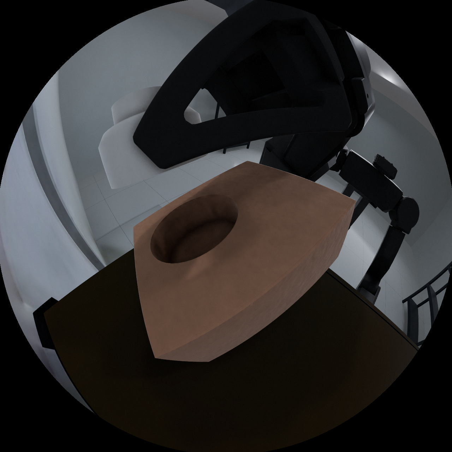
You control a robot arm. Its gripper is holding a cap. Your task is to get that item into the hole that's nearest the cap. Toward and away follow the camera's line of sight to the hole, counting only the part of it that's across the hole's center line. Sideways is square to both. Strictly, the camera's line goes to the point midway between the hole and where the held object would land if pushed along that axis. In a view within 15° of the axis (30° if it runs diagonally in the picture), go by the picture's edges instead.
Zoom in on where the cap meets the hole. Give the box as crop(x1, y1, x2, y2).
crop(40, 80, 290, 330)
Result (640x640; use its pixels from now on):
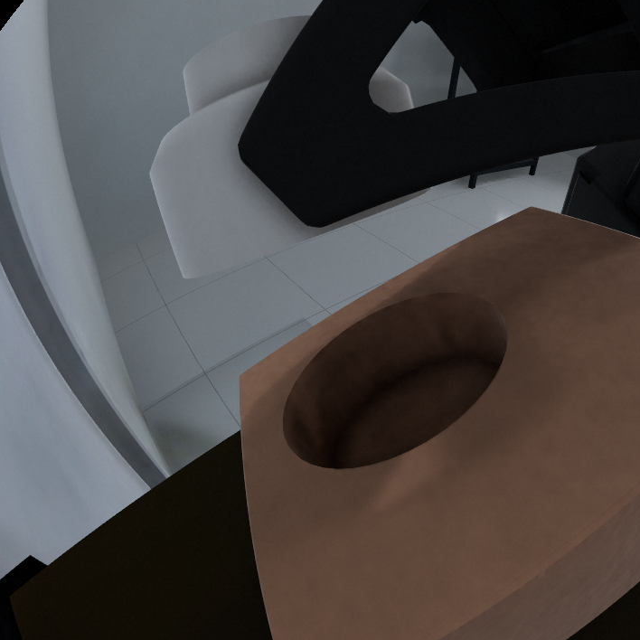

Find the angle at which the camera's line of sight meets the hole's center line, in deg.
57°

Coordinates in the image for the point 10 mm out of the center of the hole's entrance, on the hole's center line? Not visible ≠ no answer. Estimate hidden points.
(363, 325)

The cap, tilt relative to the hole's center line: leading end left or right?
left

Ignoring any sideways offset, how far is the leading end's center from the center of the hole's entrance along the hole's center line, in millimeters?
30.4 mm

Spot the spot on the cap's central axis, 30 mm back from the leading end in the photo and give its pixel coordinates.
(264, 64)

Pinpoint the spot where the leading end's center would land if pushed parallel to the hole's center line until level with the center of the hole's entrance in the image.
(375, 347)

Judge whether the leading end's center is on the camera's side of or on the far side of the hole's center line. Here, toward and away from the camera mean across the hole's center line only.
far side

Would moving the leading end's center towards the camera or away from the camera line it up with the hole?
towards

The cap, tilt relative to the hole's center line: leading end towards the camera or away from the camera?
towards

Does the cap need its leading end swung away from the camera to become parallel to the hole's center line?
yes

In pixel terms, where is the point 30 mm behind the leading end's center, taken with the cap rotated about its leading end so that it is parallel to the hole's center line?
(234, 74)

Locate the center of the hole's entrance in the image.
(386, 365)
